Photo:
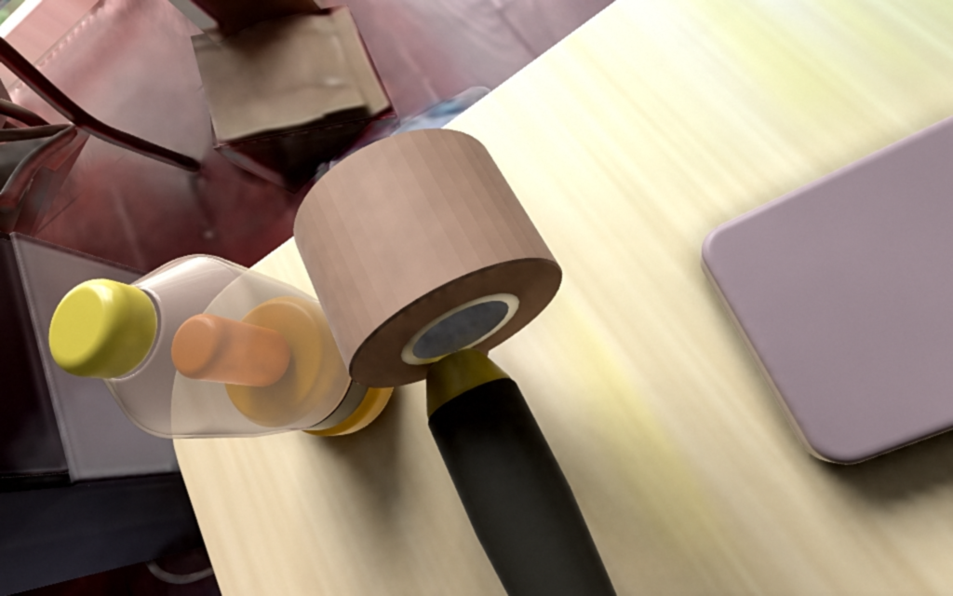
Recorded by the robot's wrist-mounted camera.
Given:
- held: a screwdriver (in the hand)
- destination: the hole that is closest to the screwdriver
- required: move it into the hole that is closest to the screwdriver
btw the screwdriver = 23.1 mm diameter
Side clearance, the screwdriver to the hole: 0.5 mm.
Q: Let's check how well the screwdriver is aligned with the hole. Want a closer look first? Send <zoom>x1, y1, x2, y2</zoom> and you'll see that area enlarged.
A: <zoom>310, 196, 710, 596</zoom>
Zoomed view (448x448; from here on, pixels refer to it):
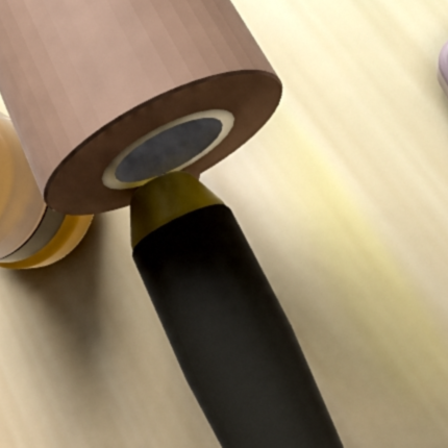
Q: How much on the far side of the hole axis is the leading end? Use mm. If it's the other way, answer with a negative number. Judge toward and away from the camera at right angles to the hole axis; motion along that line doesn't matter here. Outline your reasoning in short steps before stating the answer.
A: Leading end at [156, 181], hole at [169, 151]
Gap along the axis ≈ 0.6 mm
Pushed straight in, it lands at [155, 178]
Its miss has a component of 17.9 px away from the camera
Scale that way ≈ 1.46 px/mm
Offset = 17.9 / 1.46 = 12.3 mm
Final answer: 12.3
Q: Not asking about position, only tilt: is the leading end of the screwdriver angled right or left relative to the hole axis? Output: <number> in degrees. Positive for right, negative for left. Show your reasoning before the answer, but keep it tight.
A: Leading end at [156, 181]
50 mm back along its center line: [266, 409]
If it were straight, that would be at [268, 407]
The difference has a component of 3.1 px left
At about 5.29 px/mm, that's 3.1 / 5.29 = 0.6 mm
Its tail end leans asin(0.6 / 50) = 1° that way, so its leading end points right
Final answer: 1
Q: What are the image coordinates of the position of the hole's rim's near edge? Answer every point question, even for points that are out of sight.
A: [161, 131]
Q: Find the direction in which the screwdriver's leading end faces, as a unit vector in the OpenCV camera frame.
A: [-0.43, -0.82, 0.36]
